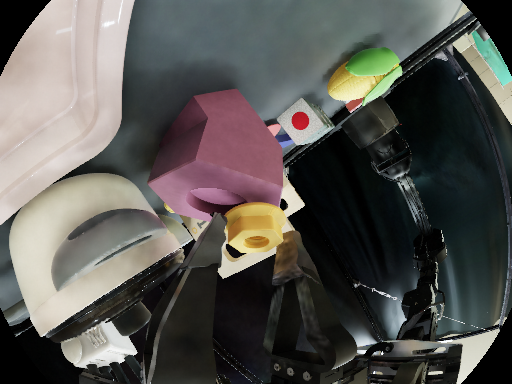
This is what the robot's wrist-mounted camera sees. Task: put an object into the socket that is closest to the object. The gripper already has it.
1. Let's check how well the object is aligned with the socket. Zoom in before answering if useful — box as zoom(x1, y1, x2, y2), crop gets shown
zoom(120, 120, 340, 340)
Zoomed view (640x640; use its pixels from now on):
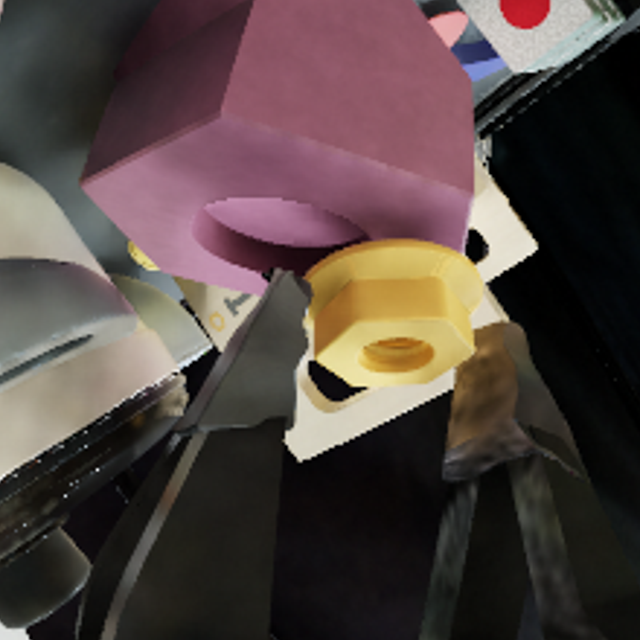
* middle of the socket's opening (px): (281, 243)
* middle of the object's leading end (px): (390, 295)
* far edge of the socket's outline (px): (285, 277)
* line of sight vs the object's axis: 57 degrees
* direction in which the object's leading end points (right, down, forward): [-0.08, -0.74, 0.67]
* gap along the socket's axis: 8.7 mm
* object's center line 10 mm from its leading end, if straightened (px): (387, 347)
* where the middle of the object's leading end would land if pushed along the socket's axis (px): (393, 253)
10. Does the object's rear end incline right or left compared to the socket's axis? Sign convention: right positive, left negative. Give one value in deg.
+5
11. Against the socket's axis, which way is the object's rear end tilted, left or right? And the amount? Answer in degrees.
right, 5 degrees
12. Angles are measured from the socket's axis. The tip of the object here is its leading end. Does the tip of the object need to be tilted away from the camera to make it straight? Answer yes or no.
no
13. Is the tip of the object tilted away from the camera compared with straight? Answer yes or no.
yes
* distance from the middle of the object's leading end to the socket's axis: 21.8 mm
